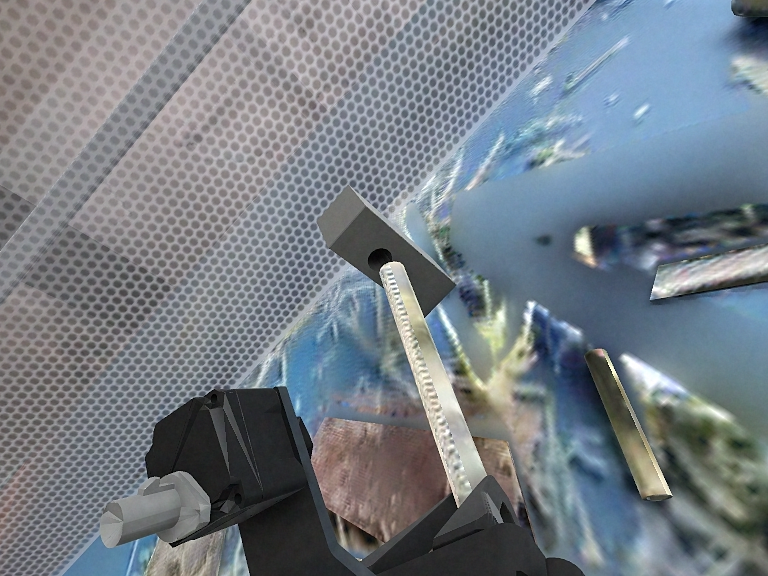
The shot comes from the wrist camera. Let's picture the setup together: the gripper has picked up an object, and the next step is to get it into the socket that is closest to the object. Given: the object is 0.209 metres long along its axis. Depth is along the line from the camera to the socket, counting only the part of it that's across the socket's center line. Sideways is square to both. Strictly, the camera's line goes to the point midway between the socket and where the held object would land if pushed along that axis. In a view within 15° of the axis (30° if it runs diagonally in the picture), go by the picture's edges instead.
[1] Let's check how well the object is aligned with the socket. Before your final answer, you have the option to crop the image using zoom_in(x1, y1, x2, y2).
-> zoom_in(290, 200, 450, 360)
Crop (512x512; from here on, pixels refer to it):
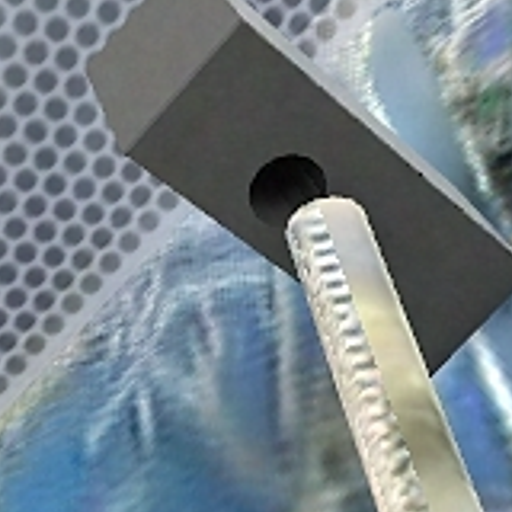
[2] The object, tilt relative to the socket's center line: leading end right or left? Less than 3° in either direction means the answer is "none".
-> Right
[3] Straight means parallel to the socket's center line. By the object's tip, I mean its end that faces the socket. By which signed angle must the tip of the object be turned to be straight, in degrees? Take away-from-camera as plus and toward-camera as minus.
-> +13°
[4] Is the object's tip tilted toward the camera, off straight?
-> Yes.
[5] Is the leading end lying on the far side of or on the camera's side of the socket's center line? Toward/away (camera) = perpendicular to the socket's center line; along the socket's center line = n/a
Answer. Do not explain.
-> Camera's side
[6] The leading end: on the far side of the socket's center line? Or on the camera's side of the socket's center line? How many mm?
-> 1 mm to the camera's side
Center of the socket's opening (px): (288,191)
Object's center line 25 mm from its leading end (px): (356,309)
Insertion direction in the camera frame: [-0.30, -0.48, 0.82]
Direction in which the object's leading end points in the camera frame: [-0.24, -0.72, 0.65]
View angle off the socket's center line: 31°
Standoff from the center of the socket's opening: 23 mm
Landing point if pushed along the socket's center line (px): (294,181)
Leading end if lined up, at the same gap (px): (318,236)
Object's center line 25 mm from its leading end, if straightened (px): (364,280)
